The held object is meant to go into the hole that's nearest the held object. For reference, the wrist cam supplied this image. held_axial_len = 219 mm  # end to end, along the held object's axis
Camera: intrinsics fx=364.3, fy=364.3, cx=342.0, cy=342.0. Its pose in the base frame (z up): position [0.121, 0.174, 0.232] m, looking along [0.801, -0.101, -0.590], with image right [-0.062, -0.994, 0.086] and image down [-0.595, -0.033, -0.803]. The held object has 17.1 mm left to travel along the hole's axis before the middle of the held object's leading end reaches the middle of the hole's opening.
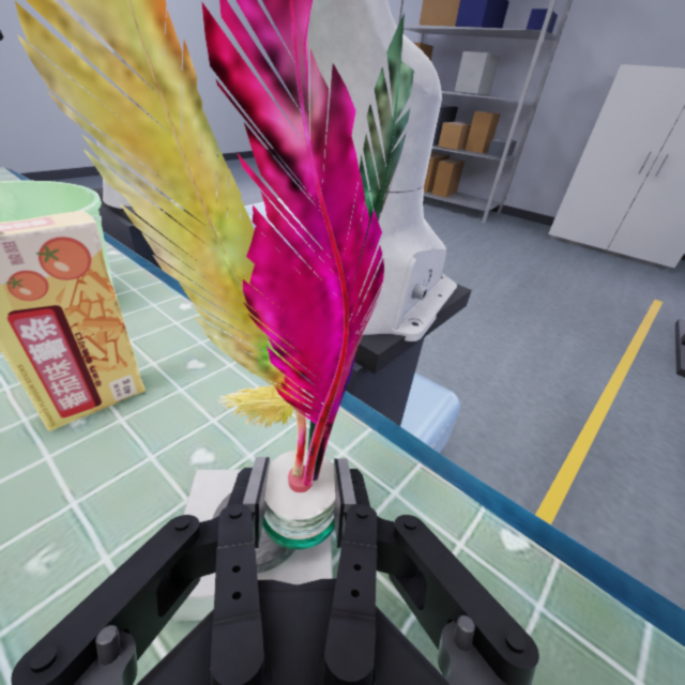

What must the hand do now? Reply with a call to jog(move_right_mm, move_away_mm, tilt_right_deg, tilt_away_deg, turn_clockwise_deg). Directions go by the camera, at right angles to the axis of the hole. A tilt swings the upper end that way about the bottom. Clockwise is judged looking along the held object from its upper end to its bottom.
jog(-22.6, 4.2, 1, 1, 0)

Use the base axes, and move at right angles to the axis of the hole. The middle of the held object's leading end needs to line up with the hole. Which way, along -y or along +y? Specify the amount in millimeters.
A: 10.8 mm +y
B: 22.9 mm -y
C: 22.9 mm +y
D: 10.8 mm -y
C

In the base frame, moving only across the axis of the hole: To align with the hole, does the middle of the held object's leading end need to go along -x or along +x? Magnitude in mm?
+x, 1.7 mm

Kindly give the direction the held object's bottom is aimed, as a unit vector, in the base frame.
[0.01, -0.02, -1.00]

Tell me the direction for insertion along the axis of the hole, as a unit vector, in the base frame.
[0.00, 0.00, -1.00]

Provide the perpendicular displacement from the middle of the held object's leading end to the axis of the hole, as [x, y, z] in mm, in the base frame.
[1.7, 22.9, 0.0]

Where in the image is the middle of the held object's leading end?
[300, 508]

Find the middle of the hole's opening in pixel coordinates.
[258, 522]

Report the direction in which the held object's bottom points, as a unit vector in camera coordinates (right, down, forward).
[-0.07, 0.80, 0.60]

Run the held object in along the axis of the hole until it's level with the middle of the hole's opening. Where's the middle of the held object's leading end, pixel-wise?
[300, 524]
